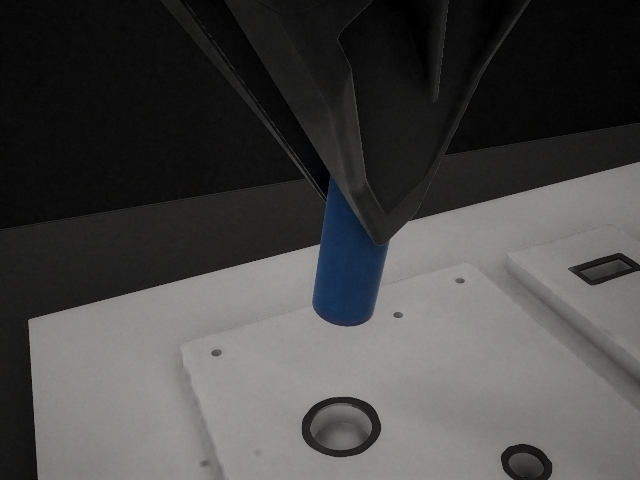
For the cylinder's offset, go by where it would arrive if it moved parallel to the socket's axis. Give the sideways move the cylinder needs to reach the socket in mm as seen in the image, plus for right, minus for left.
-2 mm
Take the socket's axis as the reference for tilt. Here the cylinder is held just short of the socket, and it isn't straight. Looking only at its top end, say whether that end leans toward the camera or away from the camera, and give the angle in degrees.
Toward the camera, 5.5°
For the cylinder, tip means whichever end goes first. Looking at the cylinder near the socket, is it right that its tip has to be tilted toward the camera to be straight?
Yes
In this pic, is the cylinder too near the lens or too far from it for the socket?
Too far
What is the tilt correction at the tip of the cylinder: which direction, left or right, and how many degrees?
Right, 9.2°
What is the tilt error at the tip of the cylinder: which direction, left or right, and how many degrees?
Left, 9.2°
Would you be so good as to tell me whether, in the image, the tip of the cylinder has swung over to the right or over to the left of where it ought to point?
It has swung 9.2° over to the left.
